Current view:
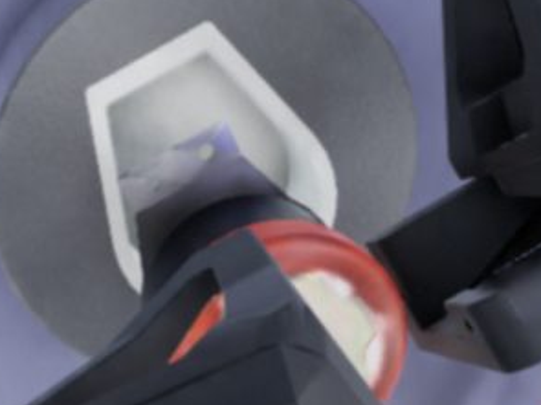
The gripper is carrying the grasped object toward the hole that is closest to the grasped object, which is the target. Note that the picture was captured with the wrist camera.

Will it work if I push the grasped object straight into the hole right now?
No. Tilt the grasped object's tail end 3° right and 5° toward the bottom of the picture, pivoting on its leading end. Shift the grasped object 4.3 mm right and 8.2 mm toward the top of the picture. Then guide it straight in.
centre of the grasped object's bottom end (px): (230, 266)
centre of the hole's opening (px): (213, 191)
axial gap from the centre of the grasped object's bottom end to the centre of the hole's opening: 30.0 mm
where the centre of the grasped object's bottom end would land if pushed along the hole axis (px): (197, 220)
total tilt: 6°
